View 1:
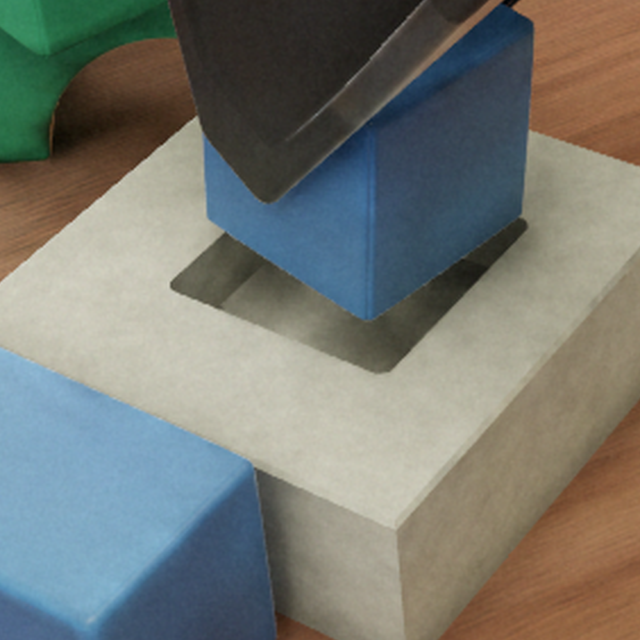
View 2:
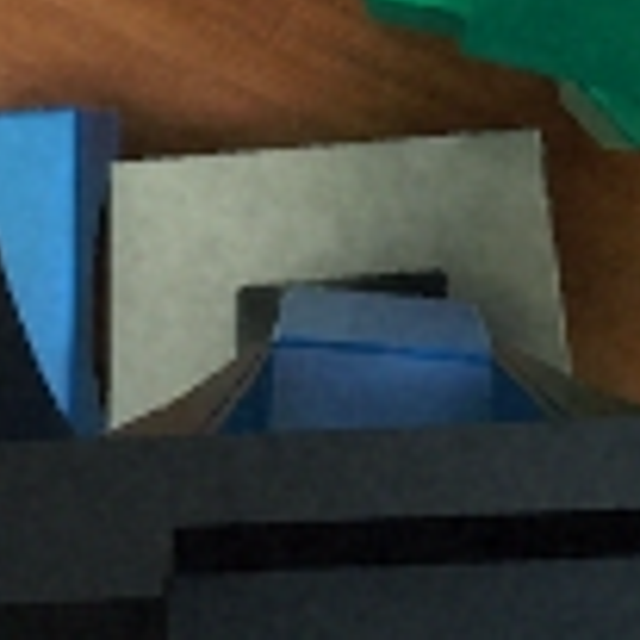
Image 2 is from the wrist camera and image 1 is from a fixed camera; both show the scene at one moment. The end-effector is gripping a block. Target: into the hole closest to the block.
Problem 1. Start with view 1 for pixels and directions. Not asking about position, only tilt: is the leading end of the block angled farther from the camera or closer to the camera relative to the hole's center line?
farther
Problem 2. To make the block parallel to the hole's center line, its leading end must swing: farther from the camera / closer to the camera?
closer
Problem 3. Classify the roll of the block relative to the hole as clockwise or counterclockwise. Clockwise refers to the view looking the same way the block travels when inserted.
clockwise
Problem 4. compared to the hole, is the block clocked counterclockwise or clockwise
clockwise
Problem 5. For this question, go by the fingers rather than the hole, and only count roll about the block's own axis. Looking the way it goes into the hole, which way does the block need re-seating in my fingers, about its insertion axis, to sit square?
Counterclockwise
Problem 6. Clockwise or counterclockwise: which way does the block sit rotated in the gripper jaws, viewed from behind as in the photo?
Clockwise
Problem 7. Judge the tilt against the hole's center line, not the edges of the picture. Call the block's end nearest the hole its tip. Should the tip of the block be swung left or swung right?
It should be swung right.
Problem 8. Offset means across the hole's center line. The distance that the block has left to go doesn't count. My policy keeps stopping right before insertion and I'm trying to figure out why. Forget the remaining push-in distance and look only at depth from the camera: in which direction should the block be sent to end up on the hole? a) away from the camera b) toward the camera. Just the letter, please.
b
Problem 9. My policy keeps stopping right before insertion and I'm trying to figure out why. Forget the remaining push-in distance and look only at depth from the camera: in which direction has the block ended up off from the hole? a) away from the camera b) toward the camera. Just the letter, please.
a
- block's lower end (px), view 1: (364,217)
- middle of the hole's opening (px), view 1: (349,254)
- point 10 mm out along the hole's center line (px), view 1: (343,190)
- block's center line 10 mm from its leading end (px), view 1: (365,154)
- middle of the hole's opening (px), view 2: (347,399)
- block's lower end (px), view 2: (373,399)
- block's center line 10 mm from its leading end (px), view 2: (374,423)
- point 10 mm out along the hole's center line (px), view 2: (345,415)
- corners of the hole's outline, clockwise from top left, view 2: (233,286), (447,268), (470,520), (241,539)
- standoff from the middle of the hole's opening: 3.0 mm
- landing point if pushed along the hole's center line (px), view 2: (373,394)
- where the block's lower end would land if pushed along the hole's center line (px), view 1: (365,236)
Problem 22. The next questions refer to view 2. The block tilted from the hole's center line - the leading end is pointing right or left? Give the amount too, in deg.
2 degrees left
